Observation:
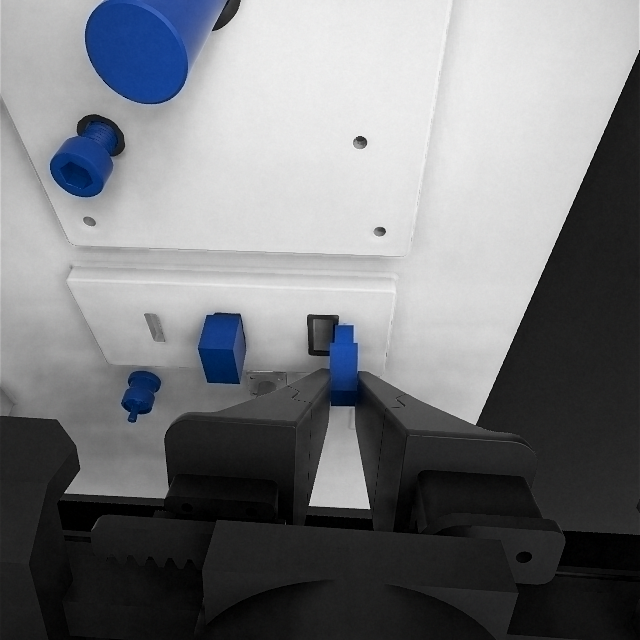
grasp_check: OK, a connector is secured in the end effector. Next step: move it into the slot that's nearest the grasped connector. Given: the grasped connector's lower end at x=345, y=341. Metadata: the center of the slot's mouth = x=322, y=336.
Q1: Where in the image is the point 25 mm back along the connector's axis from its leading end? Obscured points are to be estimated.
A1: x=343, y=396
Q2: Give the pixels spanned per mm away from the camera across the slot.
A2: 1.7
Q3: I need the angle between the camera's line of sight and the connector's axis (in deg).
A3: 49°
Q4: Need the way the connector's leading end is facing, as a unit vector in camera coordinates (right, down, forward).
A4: [0.05, -0.73, 0.68]
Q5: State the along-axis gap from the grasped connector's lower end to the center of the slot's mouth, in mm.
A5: 2.3 mm
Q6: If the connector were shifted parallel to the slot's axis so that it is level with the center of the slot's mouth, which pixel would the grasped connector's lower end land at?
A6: x=345, y=336
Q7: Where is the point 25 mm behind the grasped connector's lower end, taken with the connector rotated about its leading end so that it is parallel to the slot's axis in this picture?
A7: x=343, y=397
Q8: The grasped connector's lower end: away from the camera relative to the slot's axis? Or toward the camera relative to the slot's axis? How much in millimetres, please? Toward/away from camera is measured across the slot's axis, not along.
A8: Toward, 0.4 mm
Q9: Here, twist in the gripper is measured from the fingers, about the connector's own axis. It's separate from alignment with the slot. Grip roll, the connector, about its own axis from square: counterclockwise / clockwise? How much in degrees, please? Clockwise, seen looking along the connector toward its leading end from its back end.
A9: Counterclockwise, 5°
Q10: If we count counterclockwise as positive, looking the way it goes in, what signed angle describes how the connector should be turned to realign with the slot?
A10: -4°
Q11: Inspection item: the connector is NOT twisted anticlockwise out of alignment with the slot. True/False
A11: False
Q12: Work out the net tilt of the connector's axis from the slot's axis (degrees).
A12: 1°
